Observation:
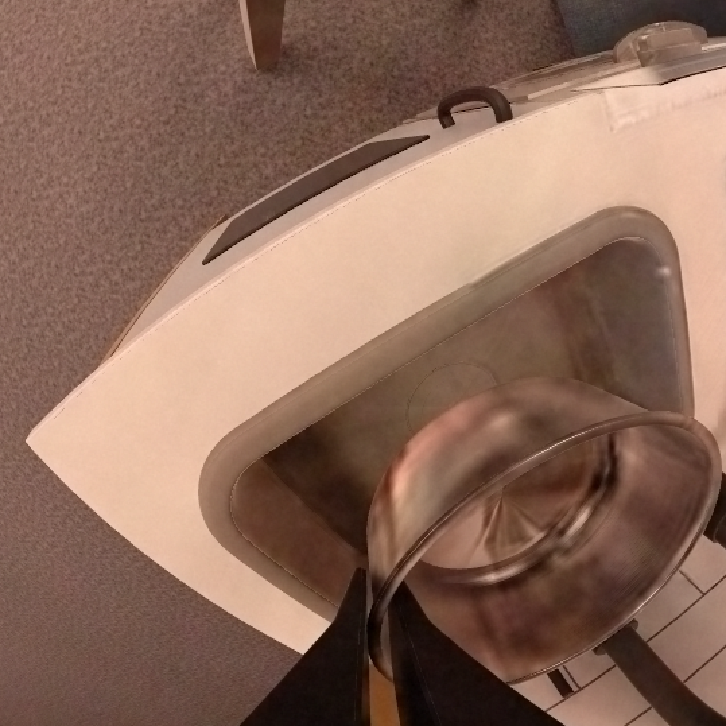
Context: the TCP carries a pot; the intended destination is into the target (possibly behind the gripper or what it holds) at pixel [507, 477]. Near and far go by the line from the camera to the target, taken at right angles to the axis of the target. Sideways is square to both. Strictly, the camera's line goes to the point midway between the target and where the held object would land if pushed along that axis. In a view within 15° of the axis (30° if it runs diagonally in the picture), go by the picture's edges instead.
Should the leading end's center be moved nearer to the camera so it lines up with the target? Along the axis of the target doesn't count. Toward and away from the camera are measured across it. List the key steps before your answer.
Leading end at (501, 493), target at (507, 477)
Gap along the axis ≈ 34.6 mm
Pushed straight in, it lands at (463, 441)
Its miss has a component of 54.6 px nearer to the camera
Scale that way ≈ 1.57 px/mm
Offset = 54.6 / 1.57 = 34.8 mm
So: No

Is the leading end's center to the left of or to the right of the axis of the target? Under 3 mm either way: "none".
Left
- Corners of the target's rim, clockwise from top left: (194, 499), (657, 215), (687, 446), (397, 646)
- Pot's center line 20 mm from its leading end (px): (528, 530)
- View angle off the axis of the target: 49°
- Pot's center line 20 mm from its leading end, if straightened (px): (528, 530)
